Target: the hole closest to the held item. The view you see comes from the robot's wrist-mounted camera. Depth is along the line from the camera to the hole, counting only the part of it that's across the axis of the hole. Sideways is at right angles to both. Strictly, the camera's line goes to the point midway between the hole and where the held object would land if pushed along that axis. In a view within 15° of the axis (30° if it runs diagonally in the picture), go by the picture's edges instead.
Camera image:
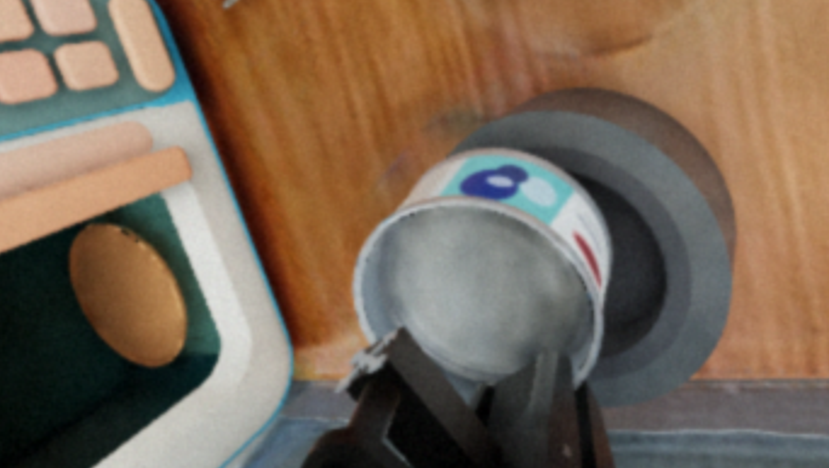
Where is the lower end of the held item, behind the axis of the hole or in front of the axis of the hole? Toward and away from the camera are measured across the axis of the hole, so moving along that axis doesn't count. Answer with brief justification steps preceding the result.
Leading end at [504, 246], hole at [561, 268]
Gap along the axis ≈ 13.6 mm
Pushed straight in, it lands at [521, 227]
Its miss has a component of 6.4 px toward the viewer
Scale that way ≈ 2.57 px/mm
Offset = 6.4 / 2.57 = 2.5 mm
Answer: In front
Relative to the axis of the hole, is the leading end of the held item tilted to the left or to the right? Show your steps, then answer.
Leading end at [504, 246]
30 mm back along its center line: [475, 309]
If it were straight, that would be at [457, 299]
The difference has a component of 20.6 px to the right
At about 3.89 px/mm, that's 20.6 / 3.89 = 5.3 mm
Its back end leans asin(5.3 / 30) = 10° that way, so its leading end points to the left
Answer: Left
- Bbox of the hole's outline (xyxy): [467, 169, 665, 359]
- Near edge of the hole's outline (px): [620, 194]
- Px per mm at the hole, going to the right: 3.1
